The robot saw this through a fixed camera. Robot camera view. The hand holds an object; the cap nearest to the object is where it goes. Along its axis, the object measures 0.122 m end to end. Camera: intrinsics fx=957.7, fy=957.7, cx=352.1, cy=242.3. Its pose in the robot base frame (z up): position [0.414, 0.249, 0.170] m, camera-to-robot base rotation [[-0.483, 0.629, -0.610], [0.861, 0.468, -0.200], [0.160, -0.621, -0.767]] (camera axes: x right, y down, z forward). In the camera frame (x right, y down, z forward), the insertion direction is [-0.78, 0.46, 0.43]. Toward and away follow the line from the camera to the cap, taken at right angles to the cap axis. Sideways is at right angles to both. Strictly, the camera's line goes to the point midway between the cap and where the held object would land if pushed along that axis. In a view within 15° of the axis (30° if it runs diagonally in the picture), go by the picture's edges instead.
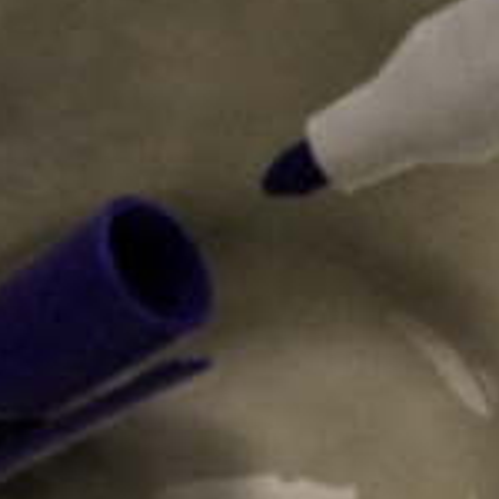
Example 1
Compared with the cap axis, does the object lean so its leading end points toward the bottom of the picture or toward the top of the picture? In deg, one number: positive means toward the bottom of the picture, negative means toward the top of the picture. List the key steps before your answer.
Leading end at (263, 188)
20 mm back along its center line: (456, 90)
If it were straight, that would be at (444, 70)
The difference has a component of 23.3 px toward the bottom of the picture
At about 12.28 px/mm, that's 23.3 / 12.28 = 1.9 mm
Its tail end leans asin(1.9 / 20) = 5° that way, so its leading end points toward the top of the picture
Final answer: -5
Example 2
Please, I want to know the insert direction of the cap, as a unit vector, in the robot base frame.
[0.40, -0.54, -0.74]
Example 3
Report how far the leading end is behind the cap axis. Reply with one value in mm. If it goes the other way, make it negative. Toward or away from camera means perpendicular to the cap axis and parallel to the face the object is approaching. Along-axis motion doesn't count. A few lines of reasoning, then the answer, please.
Leading end at (263, 188), cap at (159, 262)
Gap along the axis ≈ 16.9 mm
Pushed straight in, it lands at (136, 271)
Its miss has a component of 24.0 px toward the viewer
Scale that way ≈ 6.07 px/mm
Offset = 24.0 / 6.07 = 4.0 mm
Final answer: -4.0
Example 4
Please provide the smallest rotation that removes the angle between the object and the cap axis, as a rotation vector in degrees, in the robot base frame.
[5, 1, 2]
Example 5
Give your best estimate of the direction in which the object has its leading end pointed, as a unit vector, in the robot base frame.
[0.39, -0.62, -0.68]
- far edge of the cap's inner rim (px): (189, 242)
